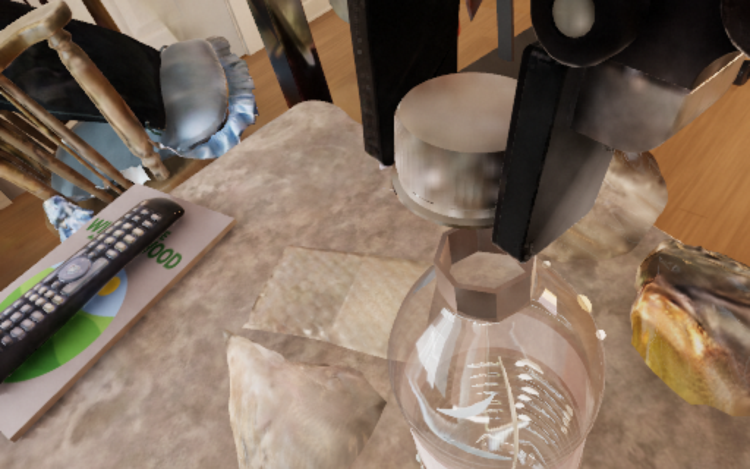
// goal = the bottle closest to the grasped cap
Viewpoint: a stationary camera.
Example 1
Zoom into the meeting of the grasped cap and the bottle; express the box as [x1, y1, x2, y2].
[320, 70, 690, 440]
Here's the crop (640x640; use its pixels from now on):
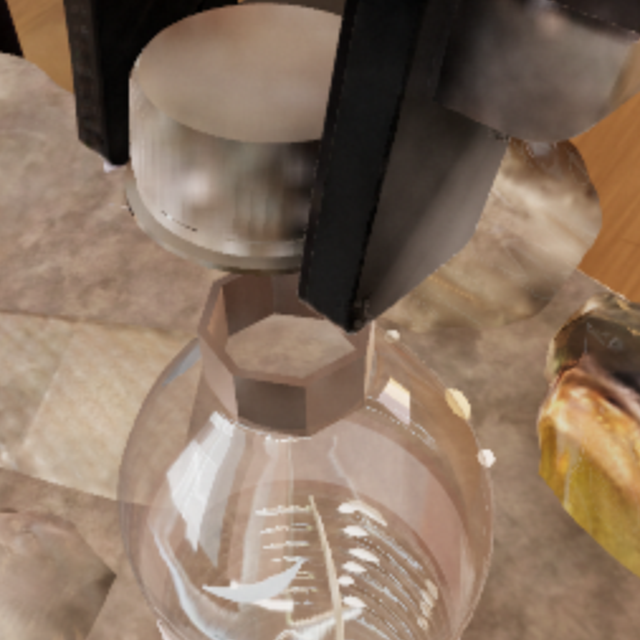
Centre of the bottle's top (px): [285, 315]
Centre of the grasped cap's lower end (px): [255, 184]
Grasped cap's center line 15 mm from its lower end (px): [265, 71]
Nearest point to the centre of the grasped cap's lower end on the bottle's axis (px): [276, 175]
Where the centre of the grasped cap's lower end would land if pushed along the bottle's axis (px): [267, 324]

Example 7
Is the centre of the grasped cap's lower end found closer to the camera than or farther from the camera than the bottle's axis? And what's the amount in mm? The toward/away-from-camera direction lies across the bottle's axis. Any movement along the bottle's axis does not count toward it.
Closer, 1.4 mm

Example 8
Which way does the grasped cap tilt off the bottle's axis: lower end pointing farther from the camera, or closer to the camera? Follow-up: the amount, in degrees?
Closer, 1.5°

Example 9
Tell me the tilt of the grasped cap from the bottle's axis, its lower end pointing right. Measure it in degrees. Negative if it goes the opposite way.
-7.8

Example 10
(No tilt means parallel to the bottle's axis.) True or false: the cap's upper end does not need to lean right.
true
